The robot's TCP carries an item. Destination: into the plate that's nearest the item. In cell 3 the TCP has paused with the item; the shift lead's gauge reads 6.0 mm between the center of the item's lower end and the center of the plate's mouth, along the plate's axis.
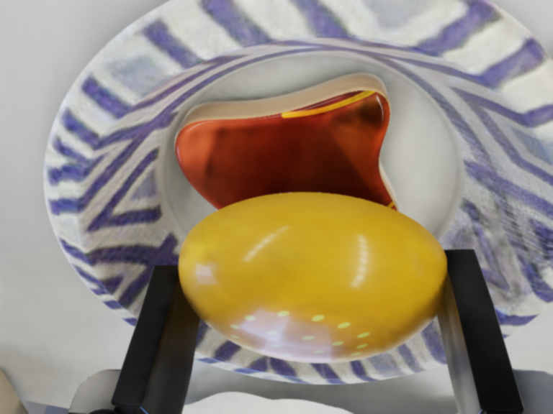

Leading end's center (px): (309, 278)
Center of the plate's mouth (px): (307, 265)
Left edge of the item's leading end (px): (183, 272)
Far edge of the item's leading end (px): (308, 333)
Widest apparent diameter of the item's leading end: 266 px
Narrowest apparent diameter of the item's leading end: 144 px
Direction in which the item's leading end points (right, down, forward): [0.09, -0.75, 0.66]
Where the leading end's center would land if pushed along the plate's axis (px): (309, 262)
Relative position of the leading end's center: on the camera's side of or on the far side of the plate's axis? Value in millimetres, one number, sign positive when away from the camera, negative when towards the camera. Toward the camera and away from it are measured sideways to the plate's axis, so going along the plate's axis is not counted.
-1.4
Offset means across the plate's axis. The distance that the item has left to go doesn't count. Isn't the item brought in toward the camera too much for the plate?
Yes
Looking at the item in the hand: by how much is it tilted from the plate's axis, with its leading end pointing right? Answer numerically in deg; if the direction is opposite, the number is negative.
1
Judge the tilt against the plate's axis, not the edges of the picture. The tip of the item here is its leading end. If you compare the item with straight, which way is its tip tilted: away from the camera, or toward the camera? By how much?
Toward the camera, 7 degrees
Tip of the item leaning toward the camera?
Yes
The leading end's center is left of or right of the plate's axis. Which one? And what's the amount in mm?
Right, 0.6 mm
